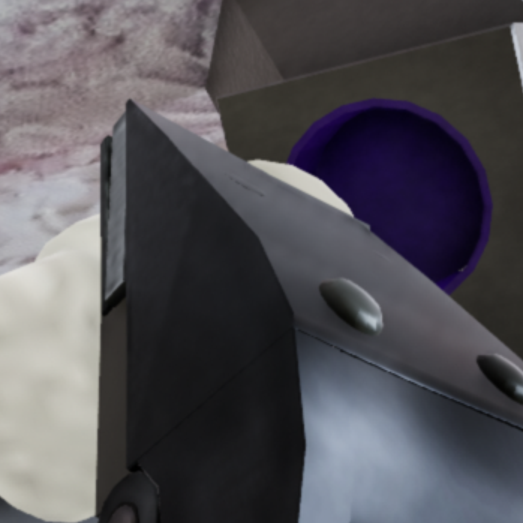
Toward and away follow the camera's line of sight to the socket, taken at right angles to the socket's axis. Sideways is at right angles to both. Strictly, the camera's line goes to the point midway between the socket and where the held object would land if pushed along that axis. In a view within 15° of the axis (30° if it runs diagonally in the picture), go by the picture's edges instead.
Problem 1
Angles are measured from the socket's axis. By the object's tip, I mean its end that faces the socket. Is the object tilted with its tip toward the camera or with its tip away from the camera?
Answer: It's tilted 11° with its tip toward the camera.
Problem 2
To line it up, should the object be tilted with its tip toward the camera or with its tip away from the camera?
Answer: Tilt it 11° with its tip away from the camera.
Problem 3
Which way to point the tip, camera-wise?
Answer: Away from the camera.
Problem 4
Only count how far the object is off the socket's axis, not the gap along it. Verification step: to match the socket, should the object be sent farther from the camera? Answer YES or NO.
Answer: NO
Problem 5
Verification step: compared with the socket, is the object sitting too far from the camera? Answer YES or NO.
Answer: YES
